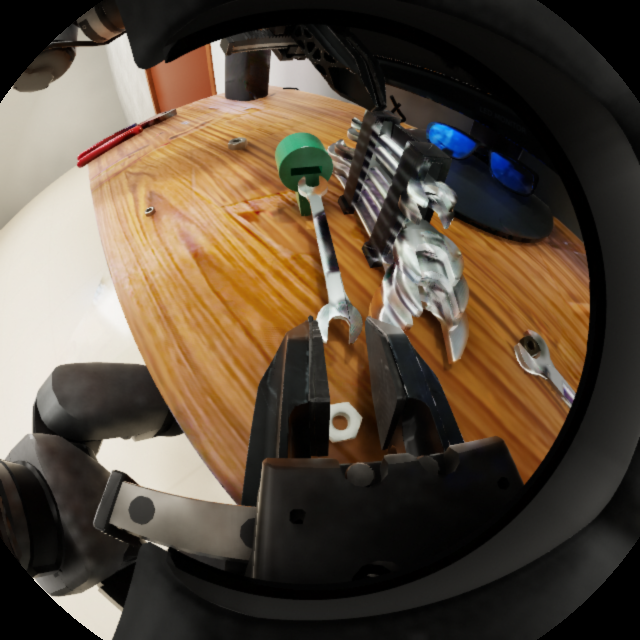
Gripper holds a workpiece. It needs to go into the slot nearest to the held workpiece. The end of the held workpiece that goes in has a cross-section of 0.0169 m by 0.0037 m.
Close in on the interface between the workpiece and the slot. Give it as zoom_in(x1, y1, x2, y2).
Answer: zoom_in(250, 150, 380, 280)
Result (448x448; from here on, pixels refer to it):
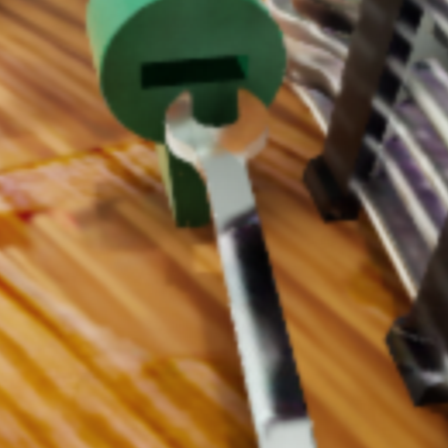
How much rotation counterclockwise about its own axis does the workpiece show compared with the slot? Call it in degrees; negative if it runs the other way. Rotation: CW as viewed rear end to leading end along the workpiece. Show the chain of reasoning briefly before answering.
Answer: Across its leading end, its midline runs from (176, 100) to (246, 93)
Matched to the slot, that would run from (176, 98) to (246, 95)
So it's rolled about 3° counterclockwise
Answer: 3
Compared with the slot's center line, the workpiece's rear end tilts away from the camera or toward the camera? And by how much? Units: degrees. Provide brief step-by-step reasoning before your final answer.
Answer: Leading end at (211, 96)
50 mm back along its center line: (258, 322)
If it were straight, that would be at (285, 283)
The difference has a component of 31.4 px away from the camera
At about 5.09 px/mm, that's 31.4 / 5.09 = 6.2 mm
Its rear end leans asin(6.2 / 50) = 7° that way, so its leading end points toward the camera
Answer: away, 7 degrees
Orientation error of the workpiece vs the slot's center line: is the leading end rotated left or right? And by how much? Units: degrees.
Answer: right, 6 degrees
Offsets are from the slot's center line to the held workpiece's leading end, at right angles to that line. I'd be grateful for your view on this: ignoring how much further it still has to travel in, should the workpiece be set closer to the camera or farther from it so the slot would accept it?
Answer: closer
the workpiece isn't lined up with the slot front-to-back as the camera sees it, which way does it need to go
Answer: forward, toward the camera
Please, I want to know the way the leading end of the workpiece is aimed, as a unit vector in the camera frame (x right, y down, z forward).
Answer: [-0.15, -0.93, 0.34]
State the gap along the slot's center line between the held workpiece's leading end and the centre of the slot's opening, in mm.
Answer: 1.5 mm
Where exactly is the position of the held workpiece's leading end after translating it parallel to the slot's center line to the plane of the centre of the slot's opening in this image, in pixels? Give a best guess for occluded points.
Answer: (209, 92)
